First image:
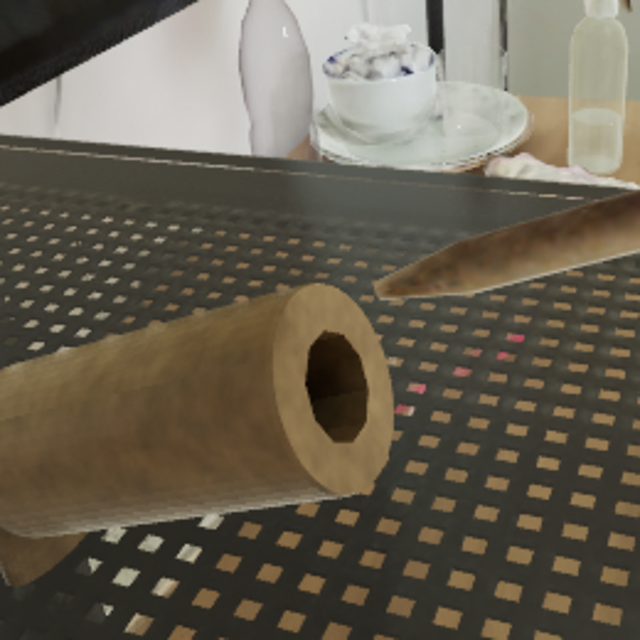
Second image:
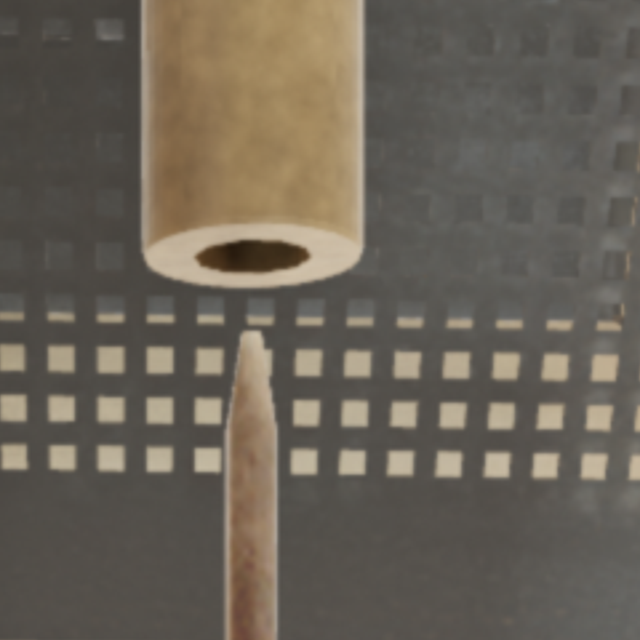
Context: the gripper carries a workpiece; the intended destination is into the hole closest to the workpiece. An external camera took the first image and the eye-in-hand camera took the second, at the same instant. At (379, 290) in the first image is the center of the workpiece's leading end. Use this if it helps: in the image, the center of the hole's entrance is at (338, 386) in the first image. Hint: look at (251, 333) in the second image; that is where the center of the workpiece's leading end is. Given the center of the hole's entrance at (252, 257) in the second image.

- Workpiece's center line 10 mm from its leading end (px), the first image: (490, 261)
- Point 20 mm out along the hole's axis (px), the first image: (549, 343)
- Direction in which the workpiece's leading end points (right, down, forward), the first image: [-0.84, 0.23, 0.50]
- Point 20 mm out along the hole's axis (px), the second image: (253, 490)
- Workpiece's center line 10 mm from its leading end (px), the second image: (250, 455)
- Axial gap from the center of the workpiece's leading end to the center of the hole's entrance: 8.5 mm
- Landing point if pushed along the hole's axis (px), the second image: (251, 227)
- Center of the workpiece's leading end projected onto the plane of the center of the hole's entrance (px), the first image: (294, 312)
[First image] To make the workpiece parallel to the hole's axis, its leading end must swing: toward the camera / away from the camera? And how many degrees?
0.8° toward
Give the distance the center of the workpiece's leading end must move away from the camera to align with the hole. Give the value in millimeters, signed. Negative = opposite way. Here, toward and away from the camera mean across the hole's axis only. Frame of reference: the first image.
4.1
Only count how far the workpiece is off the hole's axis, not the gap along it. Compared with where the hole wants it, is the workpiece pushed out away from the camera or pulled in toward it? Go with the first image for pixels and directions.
Pulled in
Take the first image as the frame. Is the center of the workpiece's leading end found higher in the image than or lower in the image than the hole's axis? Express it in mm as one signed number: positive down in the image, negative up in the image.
-7.1
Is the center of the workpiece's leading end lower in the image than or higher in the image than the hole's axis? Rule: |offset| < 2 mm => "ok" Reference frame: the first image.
Higher
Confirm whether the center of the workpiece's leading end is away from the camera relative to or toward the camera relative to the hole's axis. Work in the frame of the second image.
Toward
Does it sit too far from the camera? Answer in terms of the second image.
No.
